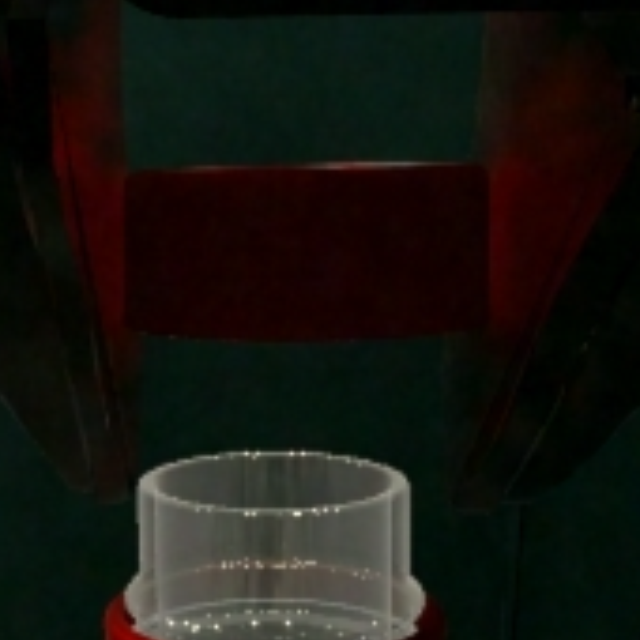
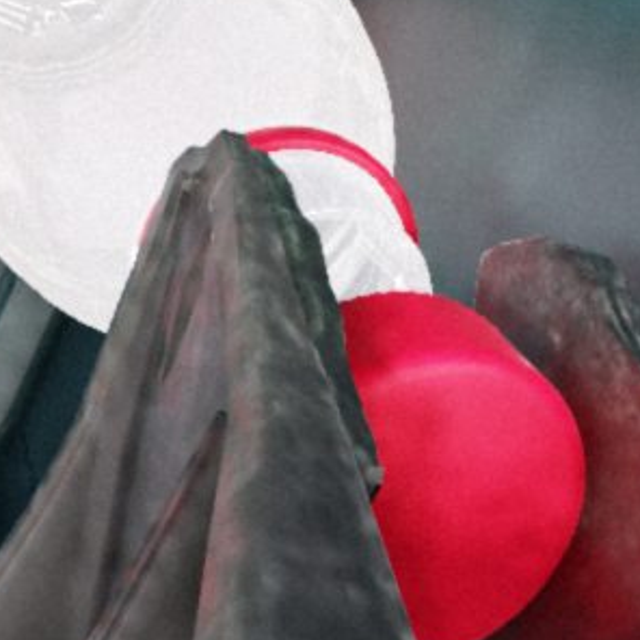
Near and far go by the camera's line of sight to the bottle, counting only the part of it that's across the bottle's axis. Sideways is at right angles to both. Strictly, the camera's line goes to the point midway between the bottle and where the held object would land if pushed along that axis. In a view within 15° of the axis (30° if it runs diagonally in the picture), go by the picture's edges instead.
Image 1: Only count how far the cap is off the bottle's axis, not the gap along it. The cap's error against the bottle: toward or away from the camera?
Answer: Toward
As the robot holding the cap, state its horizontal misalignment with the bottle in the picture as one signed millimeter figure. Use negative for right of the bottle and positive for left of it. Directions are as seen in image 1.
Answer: -3.0 mm
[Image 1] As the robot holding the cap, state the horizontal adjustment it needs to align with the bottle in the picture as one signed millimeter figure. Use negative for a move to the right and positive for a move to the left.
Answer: +3.0 mm
